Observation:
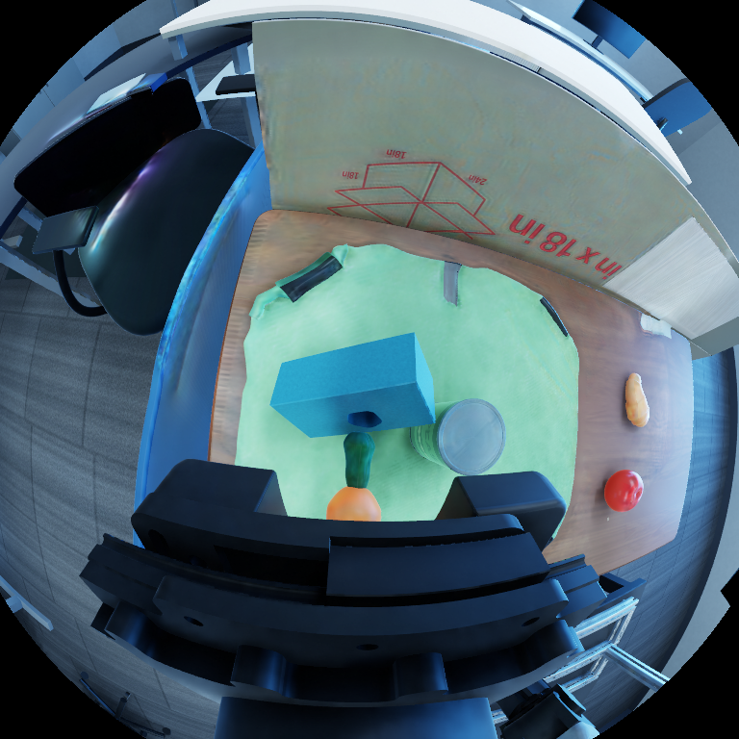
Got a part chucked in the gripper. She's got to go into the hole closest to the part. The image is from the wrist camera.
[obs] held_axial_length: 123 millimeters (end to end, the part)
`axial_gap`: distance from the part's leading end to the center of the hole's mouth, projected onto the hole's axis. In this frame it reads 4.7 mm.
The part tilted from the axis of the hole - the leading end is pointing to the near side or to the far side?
Near side

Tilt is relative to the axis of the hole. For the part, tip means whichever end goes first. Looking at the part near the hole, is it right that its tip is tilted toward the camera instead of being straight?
Yes

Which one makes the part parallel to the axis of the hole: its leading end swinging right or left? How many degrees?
Right, 1 degree

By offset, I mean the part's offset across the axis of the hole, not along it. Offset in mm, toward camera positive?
-6.4 mm

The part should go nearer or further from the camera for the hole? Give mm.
Nearer, 6.4 mm.

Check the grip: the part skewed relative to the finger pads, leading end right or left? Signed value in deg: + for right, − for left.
2

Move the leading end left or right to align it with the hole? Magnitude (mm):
Right, 2.0 mm

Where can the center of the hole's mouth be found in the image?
(364, 419)

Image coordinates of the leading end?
(359, 432)

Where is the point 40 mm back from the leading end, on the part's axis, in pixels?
(354, 505)

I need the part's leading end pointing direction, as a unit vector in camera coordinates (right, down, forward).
[0.06, -0.95, 0.32]

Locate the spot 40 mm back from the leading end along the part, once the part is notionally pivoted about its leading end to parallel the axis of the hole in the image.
(353, 504)

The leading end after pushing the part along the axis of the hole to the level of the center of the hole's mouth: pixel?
(360, 424)

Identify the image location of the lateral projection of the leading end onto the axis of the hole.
(363, 427)

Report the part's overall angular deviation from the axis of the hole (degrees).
18 degrees
